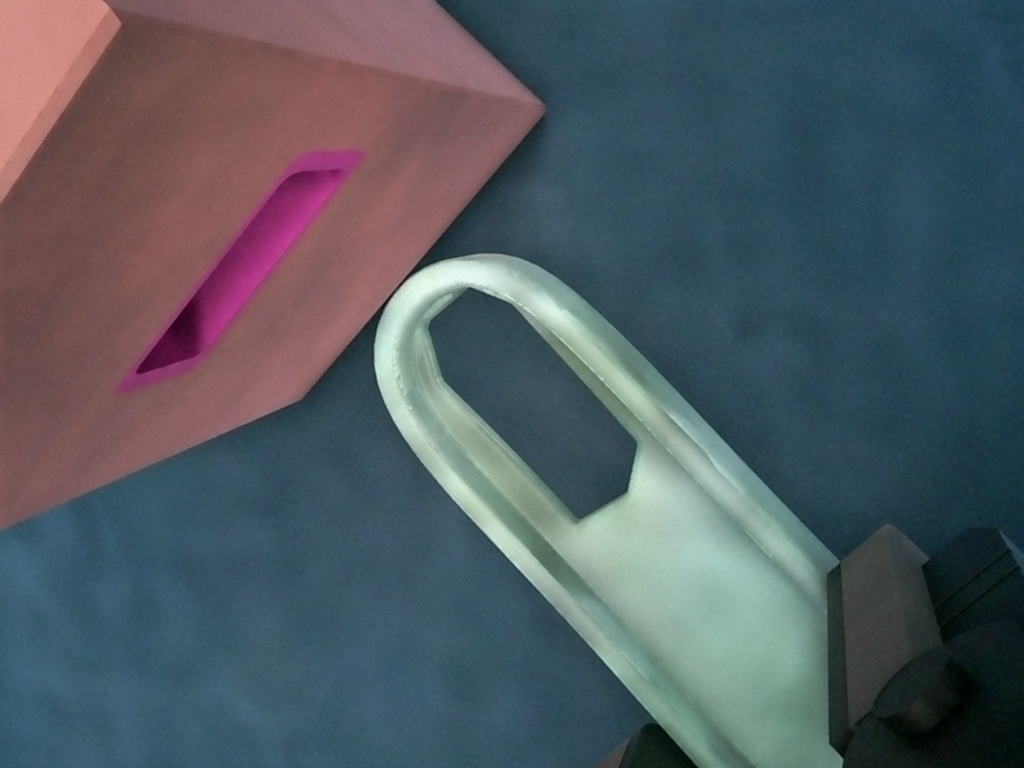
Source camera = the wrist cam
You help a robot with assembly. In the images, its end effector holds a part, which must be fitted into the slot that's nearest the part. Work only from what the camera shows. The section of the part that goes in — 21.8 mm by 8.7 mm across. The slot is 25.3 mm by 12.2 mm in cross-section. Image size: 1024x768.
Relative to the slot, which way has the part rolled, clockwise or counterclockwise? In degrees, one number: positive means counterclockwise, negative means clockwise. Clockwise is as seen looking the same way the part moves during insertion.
-1

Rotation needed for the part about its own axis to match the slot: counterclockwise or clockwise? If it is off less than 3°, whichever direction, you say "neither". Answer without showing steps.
neither

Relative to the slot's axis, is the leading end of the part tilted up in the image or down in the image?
Up
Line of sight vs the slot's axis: 73°
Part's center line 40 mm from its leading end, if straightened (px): (709, 574)
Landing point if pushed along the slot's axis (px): (330, 205)
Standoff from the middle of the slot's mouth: 11.2 mm
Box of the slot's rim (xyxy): [130, 169, 349, 376]
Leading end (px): (411, 284)

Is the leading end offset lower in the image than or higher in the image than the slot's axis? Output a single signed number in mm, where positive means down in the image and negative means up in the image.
-10.4

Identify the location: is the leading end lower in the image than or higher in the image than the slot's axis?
Higher
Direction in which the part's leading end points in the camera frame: [-0.69, -0.72, 0.09]

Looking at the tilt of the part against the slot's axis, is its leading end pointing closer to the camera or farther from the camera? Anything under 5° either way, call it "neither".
neither

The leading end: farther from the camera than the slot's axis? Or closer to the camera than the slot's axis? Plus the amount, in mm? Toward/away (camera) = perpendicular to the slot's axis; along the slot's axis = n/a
Farther, 5.1 mm

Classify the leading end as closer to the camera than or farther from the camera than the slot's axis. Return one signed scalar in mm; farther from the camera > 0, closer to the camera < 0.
5.1
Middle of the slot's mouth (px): (242, 271)
